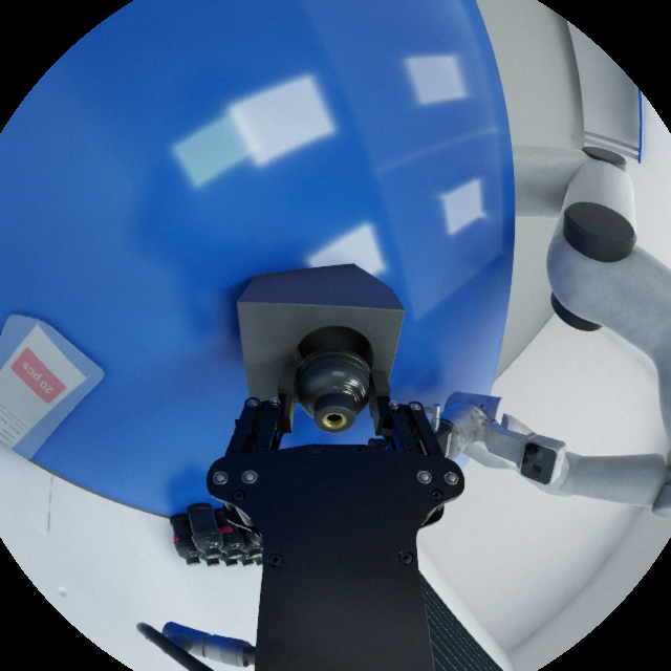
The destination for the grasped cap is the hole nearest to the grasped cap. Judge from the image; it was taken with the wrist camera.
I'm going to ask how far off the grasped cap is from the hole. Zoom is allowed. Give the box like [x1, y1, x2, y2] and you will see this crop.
[250, 300, 400, 450]
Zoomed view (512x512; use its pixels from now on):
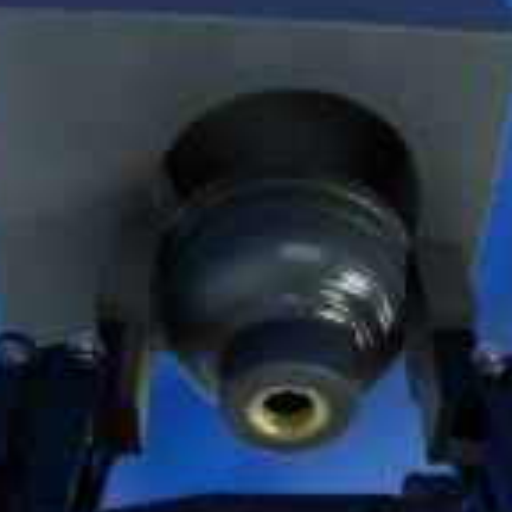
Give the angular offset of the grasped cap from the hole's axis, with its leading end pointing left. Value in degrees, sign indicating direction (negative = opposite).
-0.5
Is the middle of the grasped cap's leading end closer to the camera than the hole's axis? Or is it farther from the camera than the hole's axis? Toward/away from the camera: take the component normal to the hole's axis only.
Farther
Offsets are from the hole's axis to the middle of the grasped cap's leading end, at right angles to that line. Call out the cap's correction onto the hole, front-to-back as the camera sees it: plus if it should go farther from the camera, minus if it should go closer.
-7.0 mm
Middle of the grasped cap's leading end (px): (284, 268)
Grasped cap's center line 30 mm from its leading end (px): (287, 407)
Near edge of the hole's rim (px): (283, 87)
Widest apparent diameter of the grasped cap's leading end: 253 px
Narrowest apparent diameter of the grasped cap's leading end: 195 px
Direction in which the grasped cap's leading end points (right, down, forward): [-0.02, -0.51, 0.86]
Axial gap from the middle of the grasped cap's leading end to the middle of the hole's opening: 7.2 mm
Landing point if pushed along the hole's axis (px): (283, 241)
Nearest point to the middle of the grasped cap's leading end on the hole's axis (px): (289, 234)
